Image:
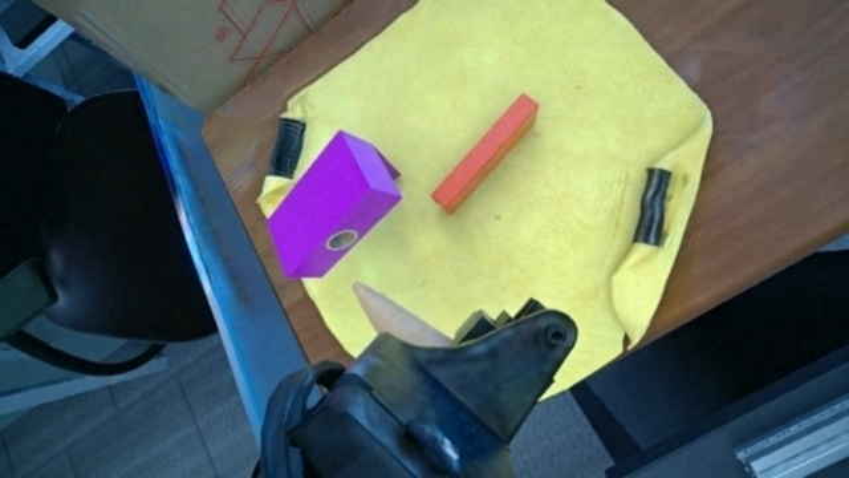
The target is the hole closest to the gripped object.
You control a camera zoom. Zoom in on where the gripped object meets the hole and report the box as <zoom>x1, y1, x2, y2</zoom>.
<zoom>250, 200, 460, 410</zoom>
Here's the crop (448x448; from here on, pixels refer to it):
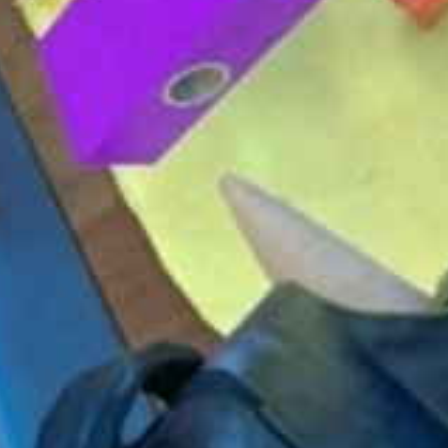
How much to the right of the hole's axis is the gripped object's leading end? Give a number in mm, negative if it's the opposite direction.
-3
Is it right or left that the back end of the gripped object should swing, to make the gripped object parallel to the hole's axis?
Left
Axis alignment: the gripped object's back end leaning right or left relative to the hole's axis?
Right
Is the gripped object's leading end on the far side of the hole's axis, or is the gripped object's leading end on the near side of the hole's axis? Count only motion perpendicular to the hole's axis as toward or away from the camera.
Near side
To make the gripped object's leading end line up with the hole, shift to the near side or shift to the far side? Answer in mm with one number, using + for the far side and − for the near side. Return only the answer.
+3
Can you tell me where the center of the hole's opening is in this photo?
(197, 85)
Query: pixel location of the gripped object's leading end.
(223, 177)
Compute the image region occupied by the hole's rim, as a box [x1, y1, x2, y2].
[169, 67, 224, 102]
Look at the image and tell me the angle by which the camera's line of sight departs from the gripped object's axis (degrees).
68°
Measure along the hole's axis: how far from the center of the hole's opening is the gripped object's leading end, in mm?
28 mm
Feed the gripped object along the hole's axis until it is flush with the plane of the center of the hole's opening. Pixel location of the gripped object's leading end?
(182, 84)
